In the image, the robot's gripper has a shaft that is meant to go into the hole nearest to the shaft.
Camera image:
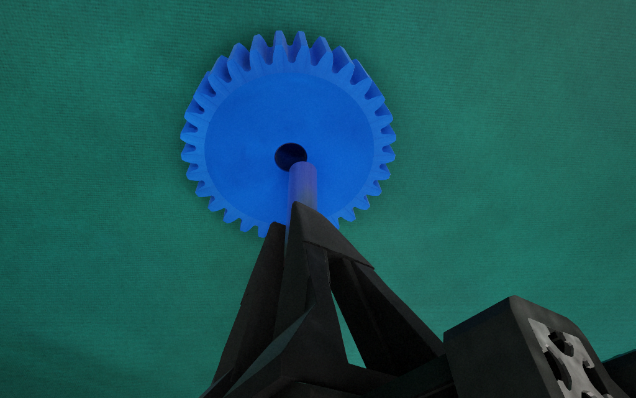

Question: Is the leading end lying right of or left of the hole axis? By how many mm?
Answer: right, 4.9 mm
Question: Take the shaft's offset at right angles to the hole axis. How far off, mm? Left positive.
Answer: -4.9 mm
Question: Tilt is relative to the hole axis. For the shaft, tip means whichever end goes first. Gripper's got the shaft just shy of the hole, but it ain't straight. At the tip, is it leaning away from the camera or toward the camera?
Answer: Toward
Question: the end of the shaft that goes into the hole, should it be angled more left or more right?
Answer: left
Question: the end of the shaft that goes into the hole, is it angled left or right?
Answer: right
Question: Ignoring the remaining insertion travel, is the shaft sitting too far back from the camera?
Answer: Yes.
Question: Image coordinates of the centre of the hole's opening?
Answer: [290, 157]
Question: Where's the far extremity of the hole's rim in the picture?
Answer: [292, 171]
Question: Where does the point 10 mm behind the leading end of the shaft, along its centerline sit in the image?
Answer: [302, 186]
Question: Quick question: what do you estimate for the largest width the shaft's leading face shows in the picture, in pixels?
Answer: 27 px
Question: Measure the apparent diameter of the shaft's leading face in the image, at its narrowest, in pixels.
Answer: 21 px
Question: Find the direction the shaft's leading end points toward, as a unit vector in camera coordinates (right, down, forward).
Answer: [-0.01, -0.69, 0.72]
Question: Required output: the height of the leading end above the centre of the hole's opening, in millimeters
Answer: 9.3 mm
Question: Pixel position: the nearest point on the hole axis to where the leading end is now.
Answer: [291, 167]
